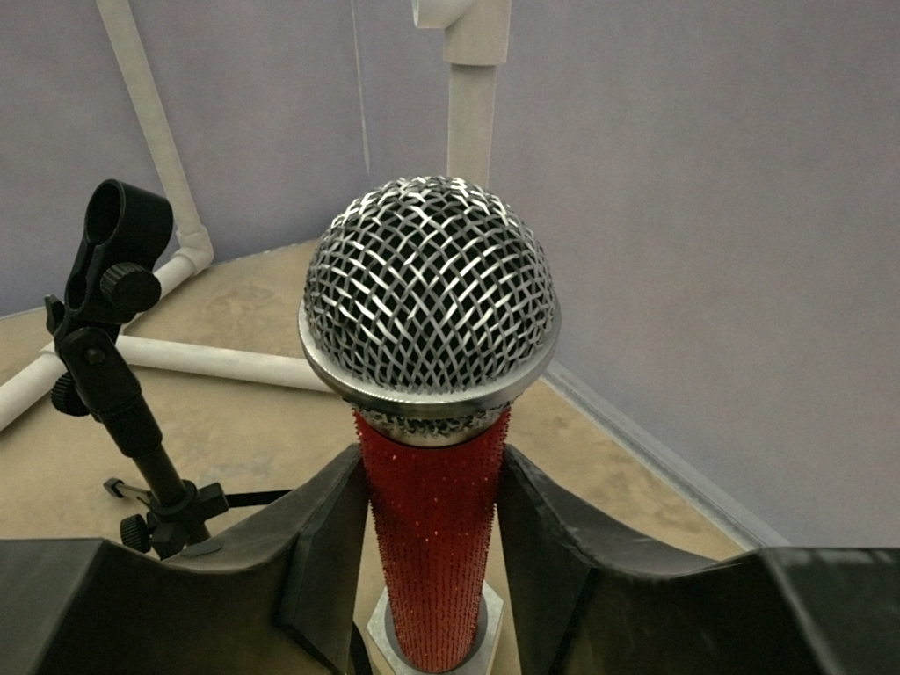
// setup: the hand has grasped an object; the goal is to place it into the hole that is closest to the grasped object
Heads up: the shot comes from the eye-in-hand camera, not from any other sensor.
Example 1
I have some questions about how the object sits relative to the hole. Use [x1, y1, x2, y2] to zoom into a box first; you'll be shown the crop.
[280, 345, 610, 675]
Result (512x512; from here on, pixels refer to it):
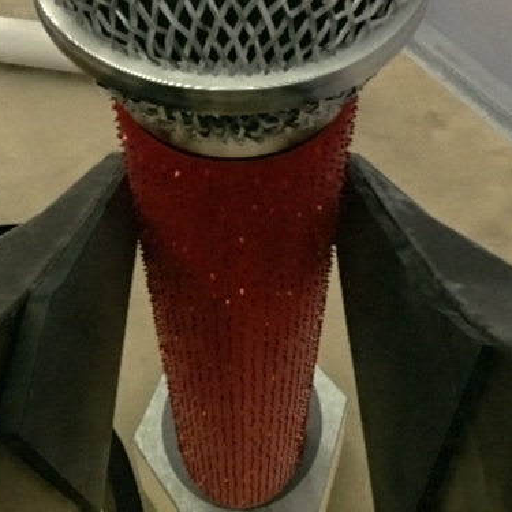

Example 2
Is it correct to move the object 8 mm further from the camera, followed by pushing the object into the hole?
Not yet. Swing the object's upper end 6 deg further from the camera, pivoting on its bottom. Then make that move, and slide it straight in.

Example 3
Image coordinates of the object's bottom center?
(241, 438)

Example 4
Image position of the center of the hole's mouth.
(242, 418)

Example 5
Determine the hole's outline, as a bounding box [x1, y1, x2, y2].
[175, 351, 309, 494]

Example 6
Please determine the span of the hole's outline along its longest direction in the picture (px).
144 px

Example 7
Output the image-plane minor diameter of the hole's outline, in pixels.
134 px

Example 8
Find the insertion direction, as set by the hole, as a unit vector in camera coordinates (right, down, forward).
[0.00, 0.80, 0.60]

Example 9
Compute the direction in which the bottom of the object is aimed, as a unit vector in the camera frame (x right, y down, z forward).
[-0.02, 0.73, 0.69]

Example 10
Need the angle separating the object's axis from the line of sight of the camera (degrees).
16 deg

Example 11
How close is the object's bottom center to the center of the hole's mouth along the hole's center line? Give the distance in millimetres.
3 mm

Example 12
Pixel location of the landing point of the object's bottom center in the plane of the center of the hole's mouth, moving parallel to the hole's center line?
(241, 443)

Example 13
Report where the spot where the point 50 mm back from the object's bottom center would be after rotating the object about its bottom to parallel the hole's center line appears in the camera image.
(238, 360)

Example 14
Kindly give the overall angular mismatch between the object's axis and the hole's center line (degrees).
6 deg
